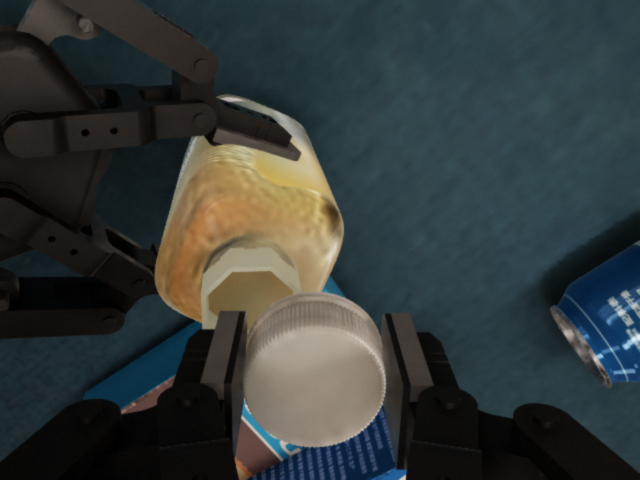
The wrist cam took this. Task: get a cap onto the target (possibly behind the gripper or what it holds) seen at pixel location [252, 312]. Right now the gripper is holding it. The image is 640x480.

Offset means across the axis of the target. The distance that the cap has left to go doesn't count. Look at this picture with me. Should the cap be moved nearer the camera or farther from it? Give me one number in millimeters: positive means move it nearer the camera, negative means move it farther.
+4.2 mm

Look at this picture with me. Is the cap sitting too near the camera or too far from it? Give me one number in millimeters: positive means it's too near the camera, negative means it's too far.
-4.2 mm

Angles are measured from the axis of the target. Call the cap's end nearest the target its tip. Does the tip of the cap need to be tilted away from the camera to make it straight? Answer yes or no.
no

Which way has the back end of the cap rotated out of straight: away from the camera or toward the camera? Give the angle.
Toward the camera, 2°

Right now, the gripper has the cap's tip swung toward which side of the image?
Right

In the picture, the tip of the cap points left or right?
right

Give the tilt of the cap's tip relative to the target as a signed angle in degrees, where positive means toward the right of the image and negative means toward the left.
+5°

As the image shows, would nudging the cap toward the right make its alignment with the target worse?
Yes

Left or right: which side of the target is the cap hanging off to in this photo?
right
